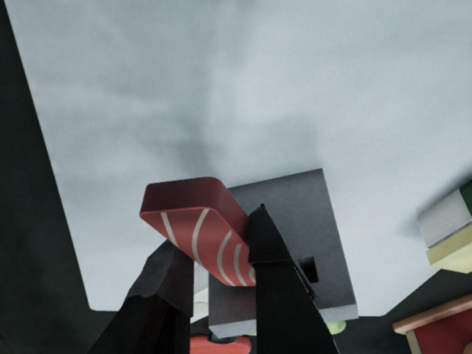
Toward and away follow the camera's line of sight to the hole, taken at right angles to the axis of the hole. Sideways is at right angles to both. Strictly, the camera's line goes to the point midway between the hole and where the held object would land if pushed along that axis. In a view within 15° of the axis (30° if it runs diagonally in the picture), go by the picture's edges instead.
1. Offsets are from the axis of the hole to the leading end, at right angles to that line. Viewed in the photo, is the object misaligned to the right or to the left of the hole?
Left
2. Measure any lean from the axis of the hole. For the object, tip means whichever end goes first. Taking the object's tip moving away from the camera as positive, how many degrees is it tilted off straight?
4°
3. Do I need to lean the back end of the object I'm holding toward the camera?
No.
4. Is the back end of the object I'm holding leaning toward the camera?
Yes.
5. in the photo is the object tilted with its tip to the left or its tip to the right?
right
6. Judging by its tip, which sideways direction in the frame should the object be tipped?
Left
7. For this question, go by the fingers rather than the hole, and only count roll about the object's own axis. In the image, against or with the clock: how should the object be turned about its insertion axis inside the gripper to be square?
against the clock
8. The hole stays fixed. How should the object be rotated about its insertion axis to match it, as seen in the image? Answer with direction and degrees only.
counterclockwise 11 degrees
